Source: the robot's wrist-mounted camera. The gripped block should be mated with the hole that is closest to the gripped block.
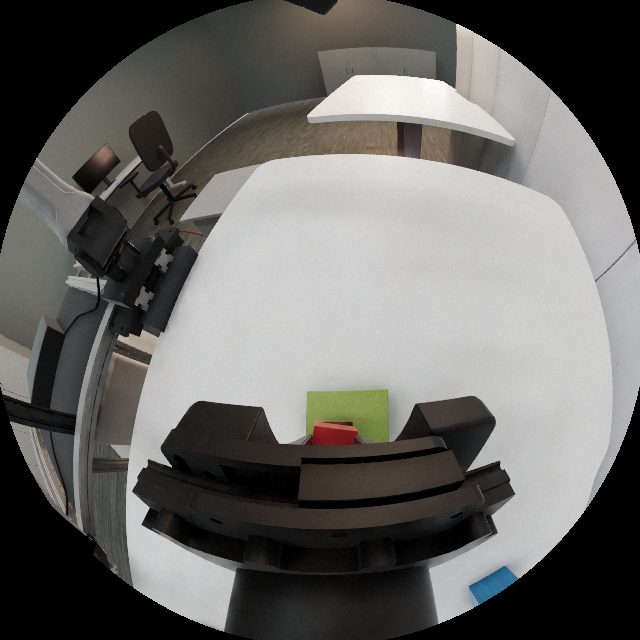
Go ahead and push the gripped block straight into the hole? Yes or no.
No. Swing the gripped block's rear end 8° to the left and 3° toward the top of the picture, pivoting on its leading end. Turn it 8° anticlockwise, as seen from its rear end. Then slide it straight in.
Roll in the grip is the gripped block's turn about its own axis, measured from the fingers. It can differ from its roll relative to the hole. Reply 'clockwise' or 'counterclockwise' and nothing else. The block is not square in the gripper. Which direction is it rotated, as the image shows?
clockwise
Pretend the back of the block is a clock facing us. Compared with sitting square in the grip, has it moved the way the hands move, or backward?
It has moved the way the hands move, 8°.
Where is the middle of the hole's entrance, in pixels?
(334, 440)
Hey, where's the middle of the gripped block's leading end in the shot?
(332, 442)
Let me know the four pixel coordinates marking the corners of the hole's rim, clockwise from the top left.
(315, 421), (352, 421), (352, 458), (315, 457)
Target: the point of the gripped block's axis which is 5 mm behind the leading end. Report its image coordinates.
(332, 443)
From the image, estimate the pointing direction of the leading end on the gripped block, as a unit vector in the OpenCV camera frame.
[0.05, 0.34, 0.94]
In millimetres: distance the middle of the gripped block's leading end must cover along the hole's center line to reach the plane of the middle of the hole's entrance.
Unclear when looking along the axis: probably 4 to 24 mm. A look from the side would help.
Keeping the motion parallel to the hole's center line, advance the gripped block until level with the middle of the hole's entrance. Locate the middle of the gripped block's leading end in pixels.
(334, 440)
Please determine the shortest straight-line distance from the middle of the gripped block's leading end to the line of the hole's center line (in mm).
0.3 mm
